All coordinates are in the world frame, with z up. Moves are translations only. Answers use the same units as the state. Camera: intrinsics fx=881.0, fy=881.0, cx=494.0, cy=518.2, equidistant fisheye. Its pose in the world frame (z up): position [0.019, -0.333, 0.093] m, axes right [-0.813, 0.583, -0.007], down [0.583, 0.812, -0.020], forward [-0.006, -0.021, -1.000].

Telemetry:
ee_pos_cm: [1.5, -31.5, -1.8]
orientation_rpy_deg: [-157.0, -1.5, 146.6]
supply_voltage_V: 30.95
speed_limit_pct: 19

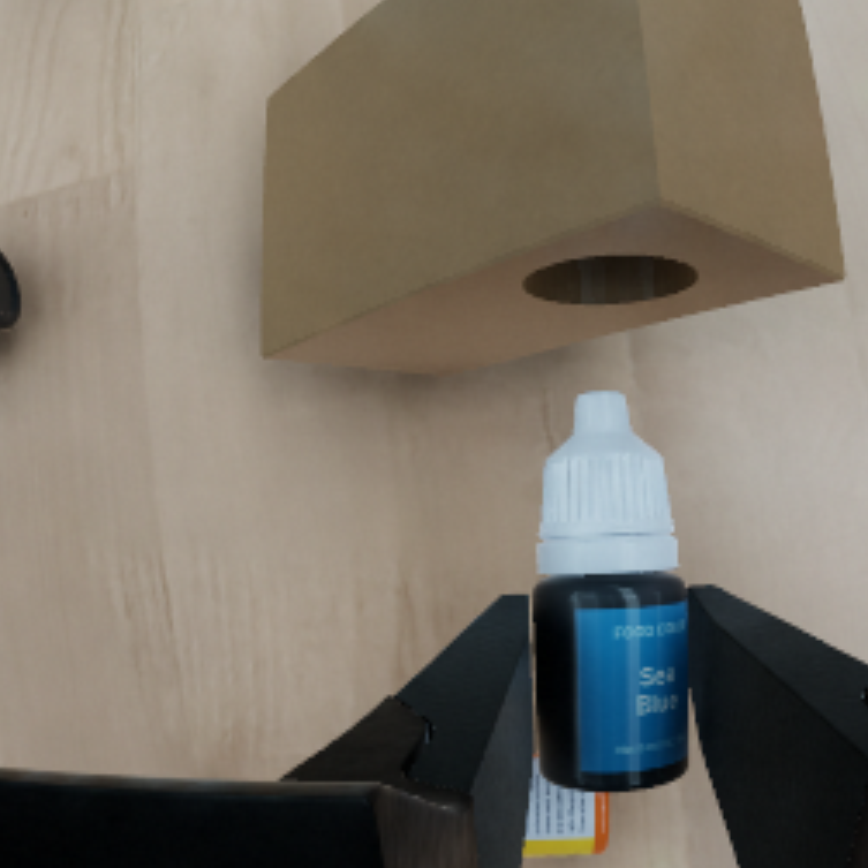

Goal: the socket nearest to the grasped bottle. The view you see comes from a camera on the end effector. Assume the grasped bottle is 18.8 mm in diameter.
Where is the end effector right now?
[1.5, -31.5, -1.8]
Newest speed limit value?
19%
